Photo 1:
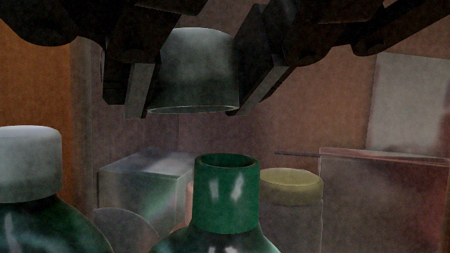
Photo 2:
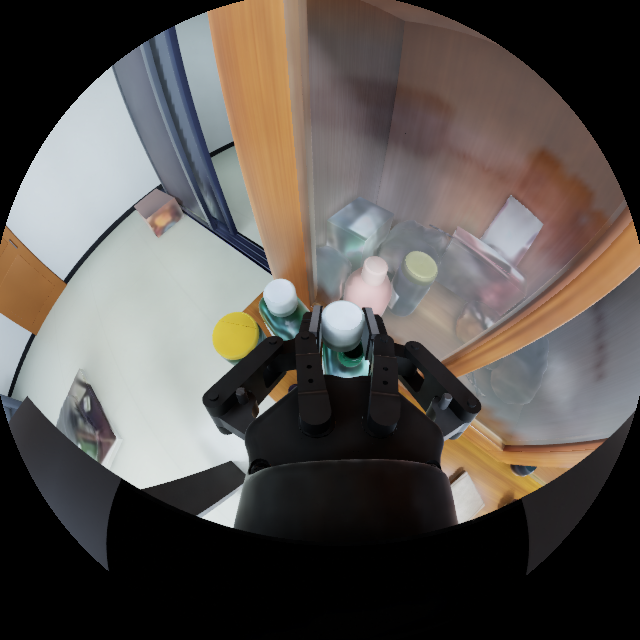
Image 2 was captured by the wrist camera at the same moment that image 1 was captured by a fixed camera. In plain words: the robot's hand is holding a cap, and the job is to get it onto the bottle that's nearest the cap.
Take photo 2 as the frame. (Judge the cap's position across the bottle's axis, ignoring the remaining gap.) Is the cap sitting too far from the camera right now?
Yes
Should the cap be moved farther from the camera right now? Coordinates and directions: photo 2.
No
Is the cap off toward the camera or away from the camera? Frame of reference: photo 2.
away from the camera
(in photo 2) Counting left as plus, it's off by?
12.1 mm
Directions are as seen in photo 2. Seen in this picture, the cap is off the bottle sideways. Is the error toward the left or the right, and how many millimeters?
Toward the left, 12.1 mm
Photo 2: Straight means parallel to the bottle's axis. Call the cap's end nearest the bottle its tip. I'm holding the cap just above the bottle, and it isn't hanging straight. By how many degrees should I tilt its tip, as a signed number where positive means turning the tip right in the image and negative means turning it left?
-4°
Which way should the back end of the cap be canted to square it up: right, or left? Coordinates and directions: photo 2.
It should be canted right.
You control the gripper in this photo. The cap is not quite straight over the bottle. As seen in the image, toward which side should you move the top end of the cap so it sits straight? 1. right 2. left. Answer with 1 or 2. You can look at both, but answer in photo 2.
1
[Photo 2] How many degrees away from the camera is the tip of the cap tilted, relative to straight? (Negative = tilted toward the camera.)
-12°
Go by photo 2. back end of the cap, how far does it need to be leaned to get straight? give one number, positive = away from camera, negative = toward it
-12°
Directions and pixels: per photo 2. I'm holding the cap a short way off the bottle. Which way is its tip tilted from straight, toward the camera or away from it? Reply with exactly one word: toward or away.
toward
